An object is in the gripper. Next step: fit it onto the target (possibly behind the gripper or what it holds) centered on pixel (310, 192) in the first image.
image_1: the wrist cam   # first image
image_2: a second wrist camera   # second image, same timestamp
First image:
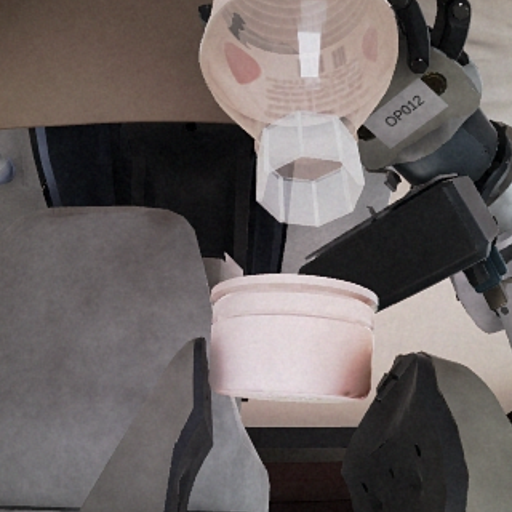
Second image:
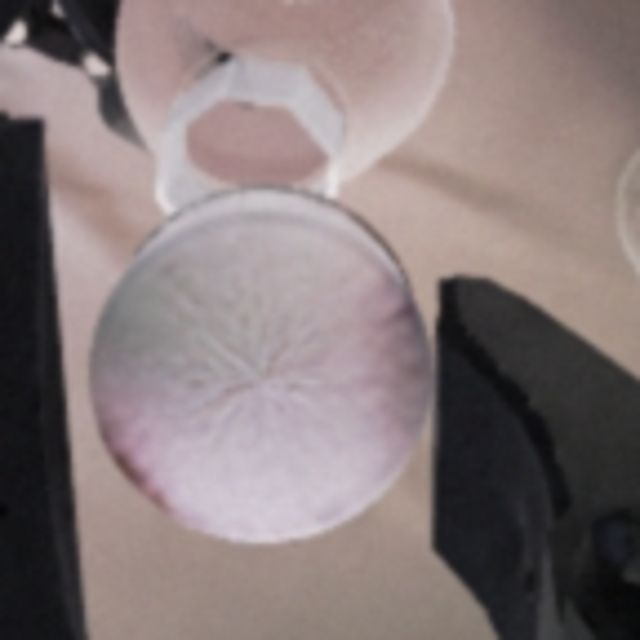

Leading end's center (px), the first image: (294, 299)
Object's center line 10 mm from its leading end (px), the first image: (292, 348)
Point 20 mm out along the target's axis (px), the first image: (315, 256)
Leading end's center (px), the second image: (264, 333)
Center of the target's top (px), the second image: (246, 180)
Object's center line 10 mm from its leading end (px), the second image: (262, 359)
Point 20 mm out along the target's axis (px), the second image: (228, 242)
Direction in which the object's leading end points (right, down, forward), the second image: [0.01, -0.08, 1.00]
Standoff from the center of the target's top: 33.9 mm
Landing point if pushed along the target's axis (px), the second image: (287, 207)
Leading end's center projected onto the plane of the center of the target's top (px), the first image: (288, 179)
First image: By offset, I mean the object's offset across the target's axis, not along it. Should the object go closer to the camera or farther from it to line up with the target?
Farther
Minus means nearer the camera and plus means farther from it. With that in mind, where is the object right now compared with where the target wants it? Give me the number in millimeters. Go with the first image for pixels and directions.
-4.9 mm
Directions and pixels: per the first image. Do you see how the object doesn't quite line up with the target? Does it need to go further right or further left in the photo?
It needs to go further right.
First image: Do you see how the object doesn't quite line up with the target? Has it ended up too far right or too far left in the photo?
It's ended up too far left.
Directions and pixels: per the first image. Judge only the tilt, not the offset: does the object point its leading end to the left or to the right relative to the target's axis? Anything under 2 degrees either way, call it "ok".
Right
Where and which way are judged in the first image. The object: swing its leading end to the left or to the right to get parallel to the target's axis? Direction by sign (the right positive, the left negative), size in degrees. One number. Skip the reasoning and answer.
-6
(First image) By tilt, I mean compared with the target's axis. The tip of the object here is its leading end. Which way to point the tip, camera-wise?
Away from the camera.
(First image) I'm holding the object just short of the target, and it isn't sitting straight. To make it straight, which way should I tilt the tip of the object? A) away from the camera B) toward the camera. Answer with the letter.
A
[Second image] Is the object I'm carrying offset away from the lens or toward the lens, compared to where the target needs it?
It's offset away from the lens.
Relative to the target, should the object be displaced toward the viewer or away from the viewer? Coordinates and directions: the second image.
Toward the viewer
